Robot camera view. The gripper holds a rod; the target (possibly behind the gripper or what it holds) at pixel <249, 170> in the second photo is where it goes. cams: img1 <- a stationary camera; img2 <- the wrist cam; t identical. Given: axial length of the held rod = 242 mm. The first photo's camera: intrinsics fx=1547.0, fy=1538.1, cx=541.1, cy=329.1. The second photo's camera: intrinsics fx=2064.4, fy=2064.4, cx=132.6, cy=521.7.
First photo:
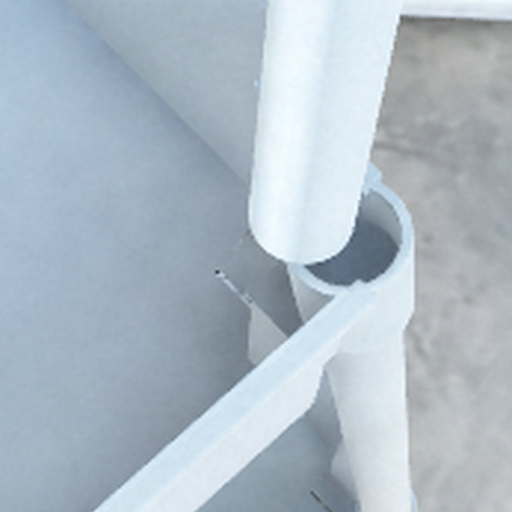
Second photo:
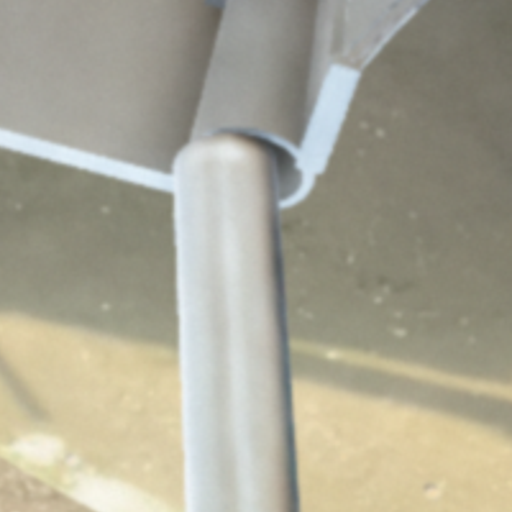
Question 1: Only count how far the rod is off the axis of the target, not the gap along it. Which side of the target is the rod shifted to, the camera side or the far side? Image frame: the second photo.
The camera side, 5 mm.
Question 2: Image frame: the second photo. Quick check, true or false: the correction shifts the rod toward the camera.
False
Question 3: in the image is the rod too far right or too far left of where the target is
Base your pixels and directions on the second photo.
too far left
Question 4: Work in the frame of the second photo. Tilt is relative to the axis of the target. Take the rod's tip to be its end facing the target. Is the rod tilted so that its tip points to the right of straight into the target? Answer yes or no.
no
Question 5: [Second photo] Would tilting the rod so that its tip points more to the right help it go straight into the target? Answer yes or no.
yes
